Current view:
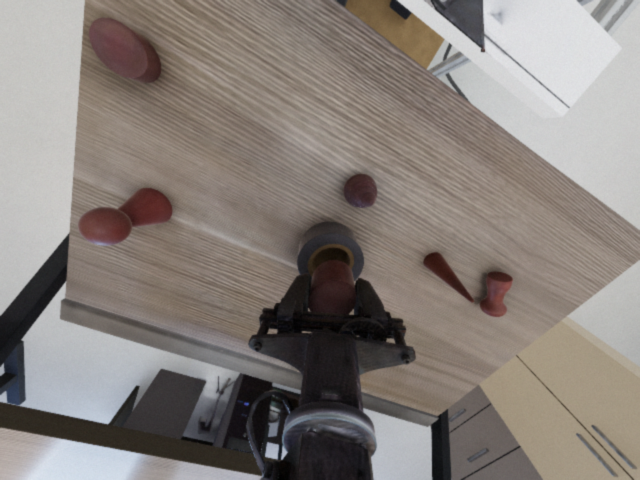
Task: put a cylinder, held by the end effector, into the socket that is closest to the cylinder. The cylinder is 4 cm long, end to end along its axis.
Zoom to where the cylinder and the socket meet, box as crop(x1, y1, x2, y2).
crop(260, 220, 380, 340)
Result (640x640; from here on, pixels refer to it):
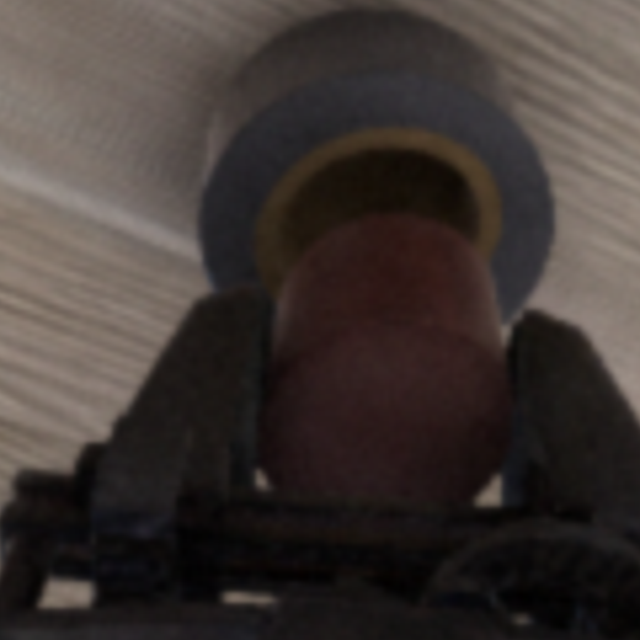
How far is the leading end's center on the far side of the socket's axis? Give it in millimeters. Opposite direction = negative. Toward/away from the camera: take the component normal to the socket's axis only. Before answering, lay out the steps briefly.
Leading end at (385, 308), socket at (377, 235)
Gap along the axis ≈ 18.2 mm
Pushed straight in, it lands at (377, 255)
Its miss has a component of 19.8 px away from the camera
Scale that way ≈ 4.32 px/mm
Offset = 19.8 / 4.32 = 4.6 mm
Answer: 4.6
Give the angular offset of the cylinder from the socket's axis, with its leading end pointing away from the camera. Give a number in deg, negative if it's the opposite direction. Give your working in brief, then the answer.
If it were straight, the cylinder would be seen about 35° from end-on
It's seen about 28° from end-on
Its tail end leans 35 - 28 = 7° toward the camera, so its leading end points away from the camera
Answer: 7
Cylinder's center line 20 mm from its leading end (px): (385, 365)
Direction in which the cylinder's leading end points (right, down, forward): [0.05, -0.31, 0.95]
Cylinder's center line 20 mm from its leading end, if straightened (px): (394, 377)
